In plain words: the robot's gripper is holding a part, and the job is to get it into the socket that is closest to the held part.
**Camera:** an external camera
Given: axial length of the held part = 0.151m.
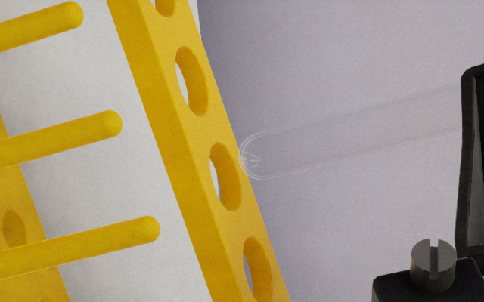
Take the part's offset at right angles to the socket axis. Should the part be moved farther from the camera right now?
No
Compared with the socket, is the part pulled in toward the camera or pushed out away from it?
Pushed out
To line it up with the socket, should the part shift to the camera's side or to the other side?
the camera's side
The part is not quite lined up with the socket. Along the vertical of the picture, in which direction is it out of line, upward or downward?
Upward
